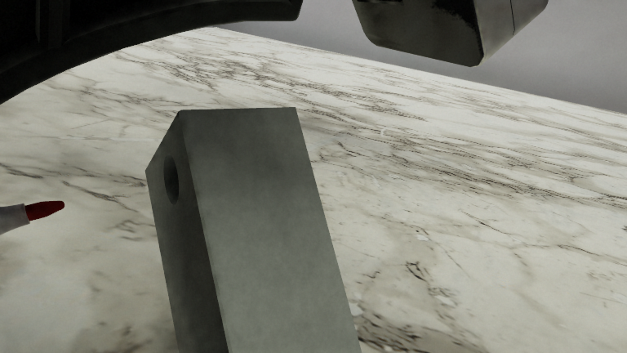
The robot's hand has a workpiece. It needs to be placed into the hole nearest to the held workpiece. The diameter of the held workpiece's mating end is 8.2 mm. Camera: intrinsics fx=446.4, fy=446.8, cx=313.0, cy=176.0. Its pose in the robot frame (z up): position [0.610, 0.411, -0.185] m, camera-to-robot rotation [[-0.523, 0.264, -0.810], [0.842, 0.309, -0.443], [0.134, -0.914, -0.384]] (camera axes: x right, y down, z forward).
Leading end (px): (64, 203)
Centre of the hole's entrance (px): (170, 179)
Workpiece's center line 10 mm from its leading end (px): (10, 217)
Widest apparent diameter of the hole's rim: 51 px
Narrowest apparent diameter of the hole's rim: 14 px
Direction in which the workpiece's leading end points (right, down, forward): [0.85, -0.25, 0.45]
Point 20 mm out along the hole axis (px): (78, 189)
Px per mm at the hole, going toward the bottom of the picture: 4.2
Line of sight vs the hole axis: 75°
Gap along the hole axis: 0.0229 m
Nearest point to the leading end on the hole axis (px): (62, 191)
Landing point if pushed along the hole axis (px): (172, 190)
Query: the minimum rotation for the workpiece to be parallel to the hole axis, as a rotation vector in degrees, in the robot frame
[-4, -9, 1]
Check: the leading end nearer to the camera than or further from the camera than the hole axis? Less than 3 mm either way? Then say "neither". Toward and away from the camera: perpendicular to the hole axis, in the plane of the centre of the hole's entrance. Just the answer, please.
neither
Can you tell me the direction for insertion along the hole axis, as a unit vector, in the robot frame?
[-0.90, 0.43, 0.00]
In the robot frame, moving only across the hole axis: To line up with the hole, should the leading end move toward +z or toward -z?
+z
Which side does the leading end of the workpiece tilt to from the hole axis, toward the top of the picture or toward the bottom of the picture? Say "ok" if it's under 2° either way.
Up
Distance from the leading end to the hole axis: 0.0028 m
